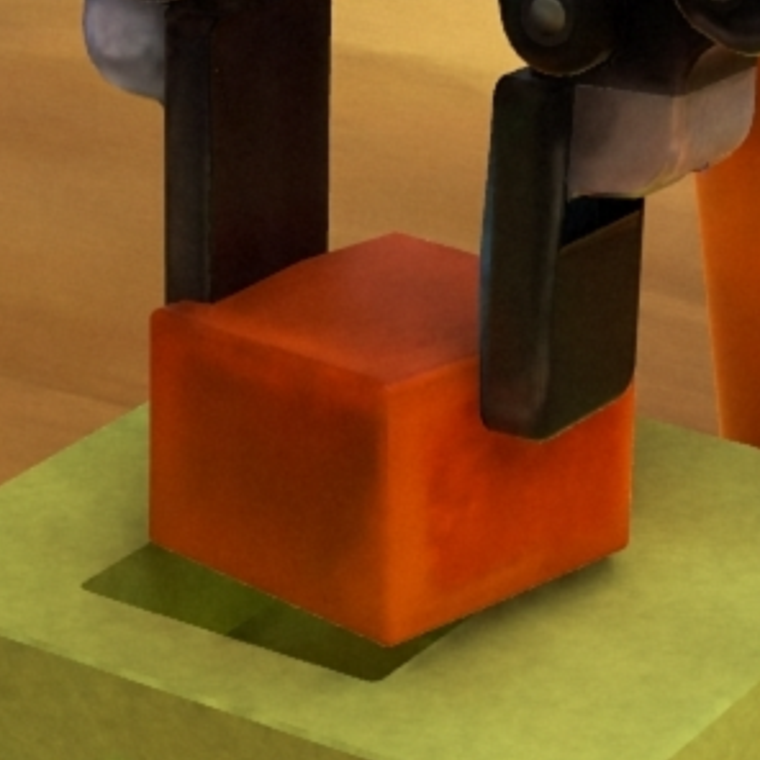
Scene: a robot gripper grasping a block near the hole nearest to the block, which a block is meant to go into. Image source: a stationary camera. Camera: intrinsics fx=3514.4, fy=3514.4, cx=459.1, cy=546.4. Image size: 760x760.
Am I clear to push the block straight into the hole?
Not yet. Swing the block's rear end 3° closer to the camera, pivoting on its leading end. Roll it 12° counterclockwise, as seen from its rear end. Shift the block 6.7 mm left and 1.8 mm closer to the camera. Then push it straight in.

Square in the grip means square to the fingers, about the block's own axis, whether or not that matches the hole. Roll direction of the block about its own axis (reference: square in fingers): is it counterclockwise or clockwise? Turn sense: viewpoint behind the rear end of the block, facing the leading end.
Clockwise
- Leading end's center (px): (388, 546)
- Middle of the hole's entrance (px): (326, 565)
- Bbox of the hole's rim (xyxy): [75, 459, 569, 685]
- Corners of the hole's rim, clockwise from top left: (75, 587), (281, 459), (569, 544), (376, 685)
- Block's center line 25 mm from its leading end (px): (389, 328)
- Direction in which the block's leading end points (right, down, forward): [-0.01, 0.91, 0.41]
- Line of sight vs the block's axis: 66°
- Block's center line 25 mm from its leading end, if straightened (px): (389, 332)
